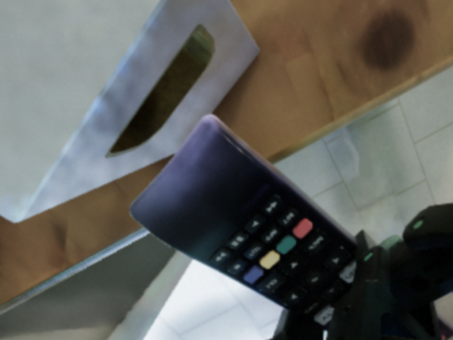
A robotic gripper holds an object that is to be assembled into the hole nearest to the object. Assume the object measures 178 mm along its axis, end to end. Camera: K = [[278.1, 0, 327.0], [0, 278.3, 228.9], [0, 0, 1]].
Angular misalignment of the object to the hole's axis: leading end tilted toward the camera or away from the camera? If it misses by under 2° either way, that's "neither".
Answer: Toward
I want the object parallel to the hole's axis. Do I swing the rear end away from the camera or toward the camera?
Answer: Toward
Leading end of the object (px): (167, 158)
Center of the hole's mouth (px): (167, 97)
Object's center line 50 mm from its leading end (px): (279, 238)
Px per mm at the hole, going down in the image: 3.1
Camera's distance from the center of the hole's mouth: 11.3 cm
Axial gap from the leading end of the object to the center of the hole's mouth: 11 mm
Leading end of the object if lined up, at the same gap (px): (198, 123)
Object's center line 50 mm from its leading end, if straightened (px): (282, 246)
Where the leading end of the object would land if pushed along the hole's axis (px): (134, 133)
